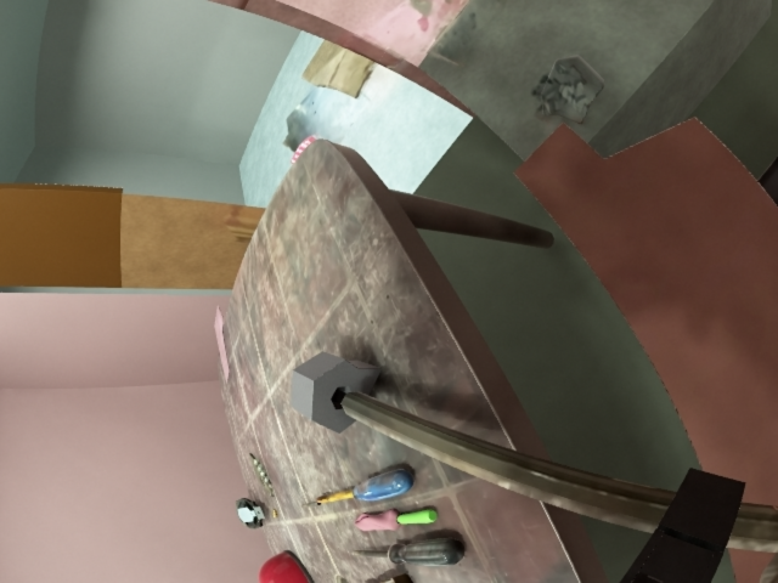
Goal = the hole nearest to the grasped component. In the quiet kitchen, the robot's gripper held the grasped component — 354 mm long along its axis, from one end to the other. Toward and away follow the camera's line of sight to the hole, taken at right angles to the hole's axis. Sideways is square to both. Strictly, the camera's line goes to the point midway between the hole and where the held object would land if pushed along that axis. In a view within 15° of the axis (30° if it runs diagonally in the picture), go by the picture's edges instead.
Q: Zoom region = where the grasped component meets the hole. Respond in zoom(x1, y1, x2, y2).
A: zoom(280, 340, 410, 470)
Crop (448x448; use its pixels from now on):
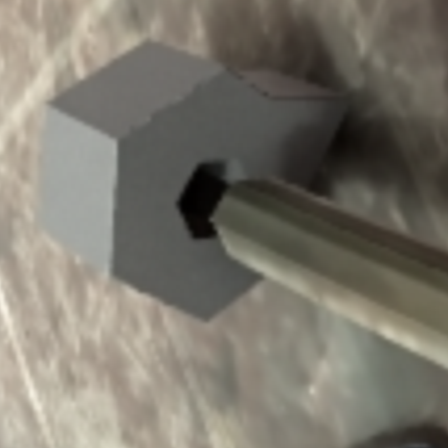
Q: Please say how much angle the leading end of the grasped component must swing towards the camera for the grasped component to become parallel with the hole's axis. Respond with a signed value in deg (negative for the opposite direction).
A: -1
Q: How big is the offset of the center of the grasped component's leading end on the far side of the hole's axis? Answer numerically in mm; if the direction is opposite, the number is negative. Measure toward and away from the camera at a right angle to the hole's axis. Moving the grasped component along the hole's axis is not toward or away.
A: 1.7
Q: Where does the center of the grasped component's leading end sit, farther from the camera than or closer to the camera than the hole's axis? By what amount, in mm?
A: Farther, 1.7 mm
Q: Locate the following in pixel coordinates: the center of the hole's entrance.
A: (215, 199)
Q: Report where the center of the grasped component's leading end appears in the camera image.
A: (245, 213)
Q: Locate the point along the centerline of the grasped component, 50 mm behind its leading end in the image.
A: (384, 278)
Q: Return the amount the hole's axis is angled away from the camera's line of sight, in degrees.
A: 38°
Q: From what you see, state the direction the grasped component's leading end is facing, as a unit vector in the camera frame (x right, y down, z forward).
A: [-0.67, -0.04, 0.74]
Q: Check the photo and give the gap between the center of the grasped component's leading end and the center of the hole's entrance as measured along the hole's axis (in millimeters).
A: 10.4 mm
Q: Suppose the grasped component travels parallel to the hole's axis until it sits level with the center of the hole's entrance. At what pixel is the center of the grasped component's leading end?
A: (221, 201)
